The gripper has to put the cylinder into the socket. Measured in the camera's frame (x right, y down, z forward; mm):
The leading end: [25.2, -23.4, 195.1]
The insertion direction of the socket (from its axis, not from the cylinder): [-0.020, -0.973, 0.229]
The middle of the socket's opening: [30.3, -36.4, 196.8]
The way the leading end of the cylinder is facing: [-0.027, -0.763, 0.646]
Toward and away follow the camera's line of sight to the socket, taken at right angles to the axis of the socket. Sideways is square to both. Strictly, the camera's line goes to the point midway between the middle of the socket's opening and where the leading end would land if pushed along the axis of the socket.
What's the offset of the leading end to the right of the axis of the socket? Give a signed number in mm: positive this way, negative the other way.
-6
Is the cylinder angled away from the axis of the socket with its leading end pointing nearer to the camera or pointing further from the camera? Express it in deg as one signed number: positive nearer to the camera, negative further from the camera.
-27
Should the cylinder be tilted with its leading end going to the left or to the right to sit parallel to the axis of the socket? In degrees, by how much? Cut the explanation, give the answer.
5° right
